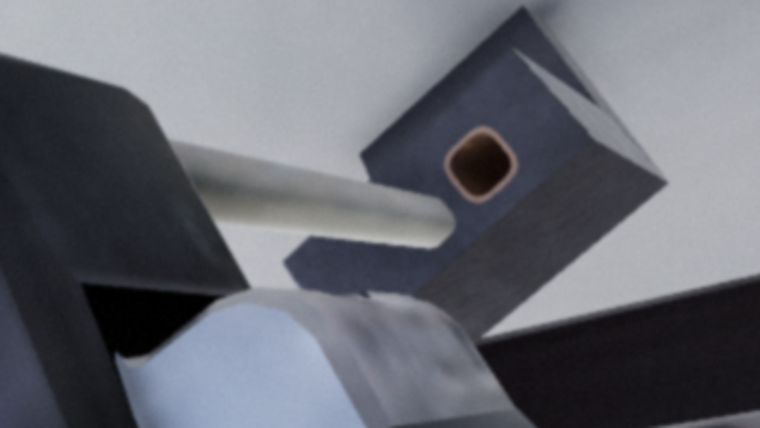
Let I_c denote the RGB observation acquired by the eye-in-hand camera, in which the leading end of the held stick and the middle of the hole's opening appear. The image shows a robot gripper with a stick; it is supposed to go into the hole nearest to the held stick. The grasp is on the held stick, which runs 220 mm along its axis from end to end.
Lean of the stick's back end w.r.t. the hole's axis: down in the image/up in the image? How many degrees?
Down, 1°
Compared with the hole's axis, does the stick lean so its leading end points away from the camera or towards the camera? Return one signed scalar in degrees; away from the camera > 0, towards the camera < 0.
-3
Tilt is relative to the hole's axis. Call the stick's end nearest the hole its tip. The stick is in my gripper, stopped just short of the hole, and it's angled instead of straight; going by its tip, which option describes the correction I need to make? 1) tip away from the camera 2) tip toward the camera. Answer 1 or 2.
1
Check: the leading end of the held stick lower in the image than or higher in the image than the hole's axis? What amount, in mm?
Lower, 9.0 mm
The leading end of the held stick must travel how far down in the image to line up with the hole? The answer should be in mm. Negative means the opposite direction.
-9.0
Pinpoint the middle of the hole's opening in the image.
(480, 164)
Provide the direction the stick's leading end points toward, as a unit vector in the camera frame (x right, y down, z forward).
[0.57, 0.09, 0.81]
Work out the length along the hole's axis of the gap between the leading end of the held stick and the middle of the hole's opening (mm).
9.6 mm
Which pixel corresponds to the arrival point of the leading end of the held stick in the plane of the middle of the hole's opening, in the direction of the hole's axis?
(462, 229)
